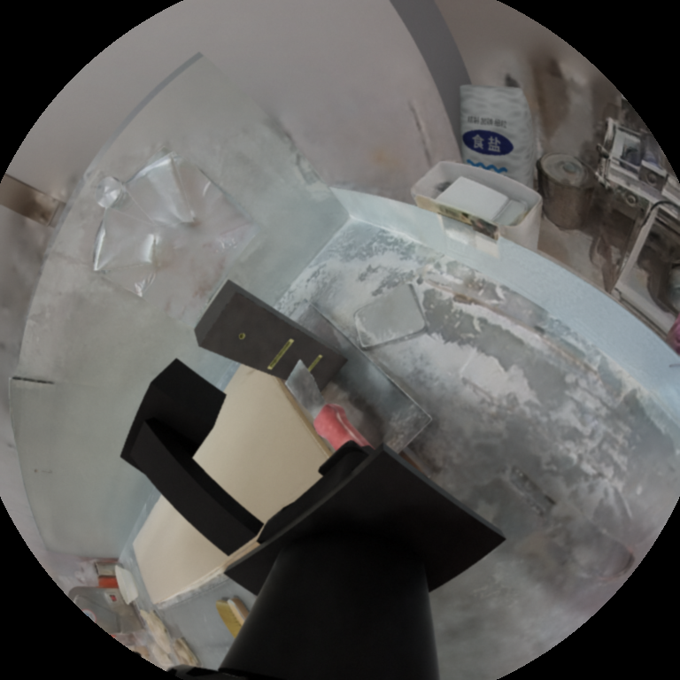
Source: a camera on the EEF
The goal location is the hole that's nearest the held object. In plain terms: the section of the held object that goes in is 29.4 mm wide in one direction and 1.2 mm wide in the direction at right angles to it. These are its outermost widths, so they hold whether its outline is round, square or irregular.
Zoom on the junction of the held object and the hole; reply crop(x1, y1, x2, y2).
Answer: crop(220, 310, 390, 480)
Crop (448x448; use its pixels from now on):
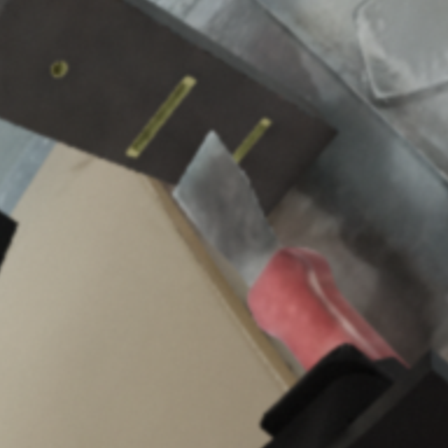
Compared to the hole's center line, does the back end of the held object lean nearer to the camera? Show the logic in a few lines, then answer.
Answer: If it were straight, the held object would be seen about 50° from end-on
It's seen about 48° from end-on
Its back end leans 50 - 48 = 2° nearer to the camera, so its leading end points further from the camera
So: Yes
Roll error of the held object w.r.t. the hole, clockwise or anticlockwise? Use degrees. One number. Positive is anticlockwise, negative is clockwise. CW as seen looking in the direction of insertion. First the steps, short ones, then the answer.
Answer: Across its leading end, its midline runs from (173, 193) to (211, 129)
Matched to the hole, that would run from (168, 192) to (216, 131)
So it's rolled about 11° anticlockwise
So: 11
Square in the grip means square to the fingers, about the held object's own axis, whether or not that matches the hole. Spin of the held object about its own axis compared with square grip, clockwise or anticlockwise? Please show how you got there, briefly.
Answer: Across its leading end, its midline runs from (173, 193) to (211, 129)
Square in the fingers, that would run from (168, 192) to (216, 131)
So it's rolled about 11° anticlockwise
So: Anticlockwise
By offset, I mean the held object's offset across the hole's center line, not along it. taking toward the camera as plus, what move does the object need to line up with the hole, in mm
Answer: +3.0 mm
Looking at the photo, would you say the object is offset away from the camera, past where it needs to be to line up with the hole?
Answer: Yes
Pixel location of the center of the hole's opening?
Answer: (160, 117)
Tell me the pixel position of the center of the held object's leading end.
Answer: (191, 162)
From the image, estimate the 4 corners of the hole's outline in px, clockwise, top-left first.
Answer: (182, 81), (191, 86), (139, 152), (130, 148)
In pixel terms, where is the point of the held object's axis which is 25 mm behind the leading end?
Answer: (225, 207)
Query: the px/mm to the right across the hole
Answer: 2.6
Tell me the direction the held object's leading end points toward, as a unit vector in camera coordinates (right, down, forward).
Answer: [-0.56, -0.52, 0.65]
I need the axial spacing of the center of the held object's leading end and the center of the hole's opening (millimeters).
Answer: 24.3
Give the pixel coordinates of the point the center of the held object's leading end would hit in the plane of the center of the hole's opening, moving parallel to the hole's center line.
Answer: (162, 122)
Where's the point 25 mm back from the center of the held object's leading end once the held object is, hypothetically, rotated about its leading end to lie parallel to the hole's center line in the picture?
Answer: (226, 208)
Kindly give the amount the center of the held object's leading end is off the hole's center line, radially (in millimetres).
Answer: 3.0
